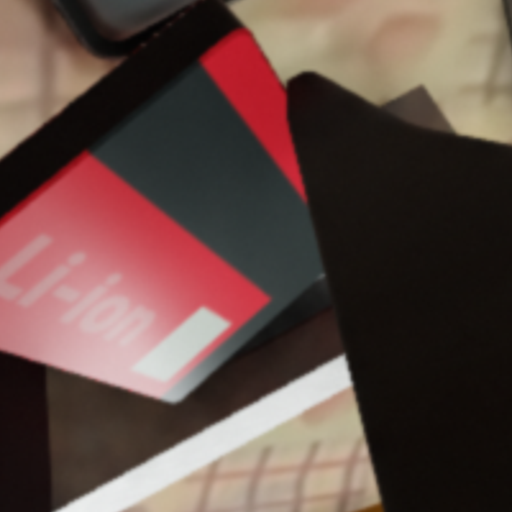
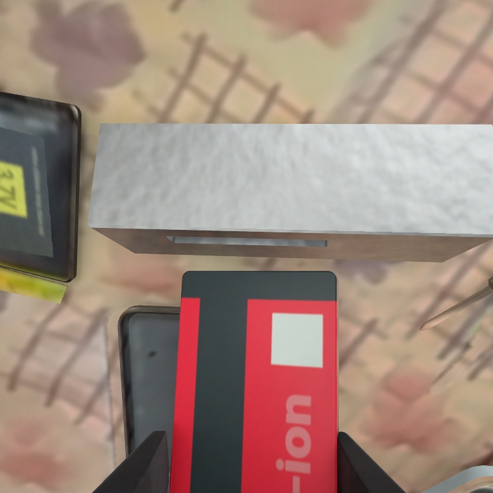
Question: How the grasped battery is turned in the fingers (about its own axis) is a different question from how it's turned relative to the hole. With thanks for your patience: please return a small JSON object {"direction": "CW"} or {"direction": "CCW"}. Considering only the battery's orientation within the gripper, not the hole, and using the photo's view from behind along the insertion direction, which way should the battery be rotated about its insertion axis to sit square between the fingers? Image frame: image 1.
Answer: {"direction": "CW"}
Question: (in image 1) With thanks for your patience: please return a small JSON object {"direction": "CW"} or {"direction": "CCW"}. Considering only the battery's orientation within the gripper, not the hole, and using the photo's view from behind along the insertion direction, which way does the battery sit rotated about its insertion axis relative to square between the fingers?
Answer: {"direction": "CCW"}
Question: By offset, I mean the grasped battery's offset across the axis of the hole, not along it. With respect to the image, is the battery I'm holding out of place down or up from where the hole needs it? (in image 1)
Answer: down
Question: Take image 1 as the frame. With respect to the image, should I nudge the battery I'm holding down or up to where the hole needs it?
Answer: up
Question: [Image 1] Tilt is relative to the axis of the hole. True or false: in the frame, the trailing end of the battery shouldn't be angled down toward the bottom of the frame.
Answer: False
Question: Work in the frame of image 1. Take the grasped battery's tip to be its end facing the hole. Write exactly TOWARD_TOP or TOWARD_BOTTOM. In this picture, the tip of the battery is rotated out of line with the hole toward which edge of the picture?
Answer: TOWARD_BOTTOM
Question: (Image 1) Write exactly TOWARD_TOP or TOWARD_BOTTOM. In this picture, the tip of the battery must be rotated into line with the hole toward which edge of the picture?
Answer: TOWARD_TOP
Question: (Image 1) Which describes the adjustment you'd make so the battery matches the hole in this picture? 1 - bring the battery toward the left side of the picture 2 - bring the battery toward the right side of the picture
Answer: 2
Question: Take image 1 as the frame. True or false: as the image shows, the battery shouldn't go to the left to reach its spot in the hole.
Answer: True
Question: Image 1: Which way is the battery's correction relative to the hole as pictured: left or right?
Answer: Right
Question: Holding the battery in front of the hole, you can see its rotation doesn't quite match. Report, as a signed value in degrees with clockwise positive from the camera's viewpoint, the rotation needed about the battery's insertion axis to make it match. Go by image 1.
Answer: +12 degrees
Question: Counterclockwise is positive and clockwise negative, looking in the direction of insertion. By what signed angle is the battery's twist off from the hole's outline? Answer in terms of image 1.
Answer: +12°
